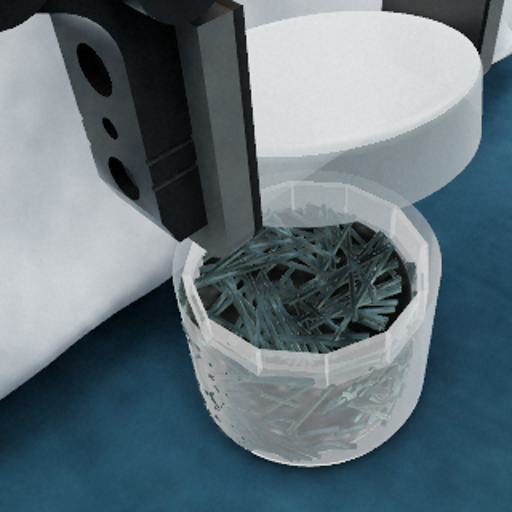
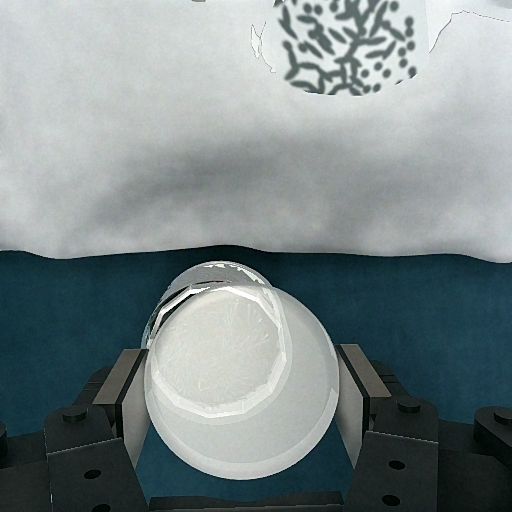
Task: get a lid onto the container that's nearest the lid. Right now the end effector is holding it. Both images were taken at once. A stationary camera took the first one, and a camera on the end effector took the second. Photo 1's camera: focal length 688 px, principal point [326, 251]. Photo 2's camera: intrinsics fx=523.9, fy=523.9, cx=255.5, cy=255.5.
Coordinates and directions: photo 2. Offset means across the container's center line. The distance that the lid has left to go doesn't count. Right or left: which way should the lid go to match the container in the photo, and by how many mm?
Left, 8.3 mm
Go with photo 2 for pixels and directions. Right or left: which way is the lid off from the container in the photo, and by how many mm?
Right, 8.3 mm
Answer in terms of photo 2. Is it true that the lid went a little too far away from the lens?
No
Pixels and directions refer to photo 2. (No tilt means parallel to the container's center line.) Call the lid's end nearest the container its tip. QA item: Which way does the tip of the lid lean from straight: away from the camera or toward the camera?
The tip leans 10° away from the camera.
